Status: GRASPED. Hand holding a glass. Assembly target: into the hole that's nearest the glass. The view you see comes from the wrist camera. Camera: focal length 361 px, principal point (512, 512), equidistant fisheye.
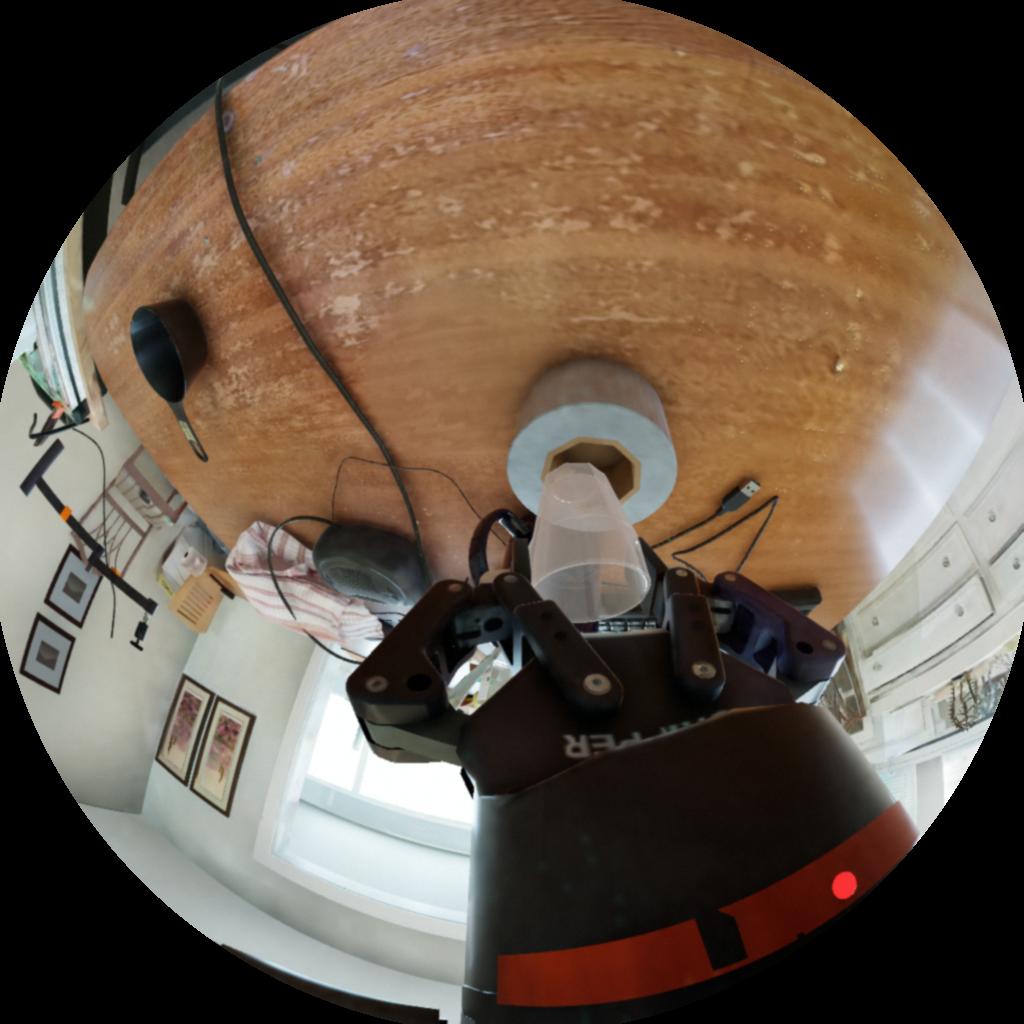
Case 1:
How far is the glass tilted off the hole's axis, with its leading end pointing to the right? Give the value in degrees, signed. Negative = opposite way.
-9.1

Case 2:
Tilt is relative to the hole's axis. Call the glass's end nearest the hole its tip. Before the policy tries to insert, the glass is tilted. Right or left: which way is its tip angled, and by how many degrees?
Left, 9.1 degrees

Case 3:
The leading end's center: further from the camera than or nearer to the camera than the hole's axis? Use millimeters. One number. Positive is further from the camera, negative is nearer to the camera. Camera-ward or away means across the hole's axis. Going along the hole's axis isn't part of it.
-1.6

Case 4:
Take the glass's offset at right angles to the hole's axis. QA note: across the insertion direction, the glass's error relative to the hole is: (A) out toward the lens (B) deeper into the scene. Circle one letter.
A

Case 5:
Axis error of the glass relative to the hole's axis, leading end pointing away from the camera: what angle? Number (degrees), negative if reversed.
+0.4
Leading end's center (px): (574, 486)
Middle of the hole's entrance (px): (591, 477)
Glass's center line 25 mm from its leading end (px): (579, 523)
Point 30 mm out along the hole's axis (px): (590, 520)
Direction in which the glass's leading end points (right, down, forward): [0.01, -0.74, 0.67]
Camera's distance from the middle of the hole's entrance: 19.3 cm
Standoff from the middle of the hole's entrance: 8.7 mm
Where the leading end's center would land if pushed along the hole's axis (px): (574, 474)
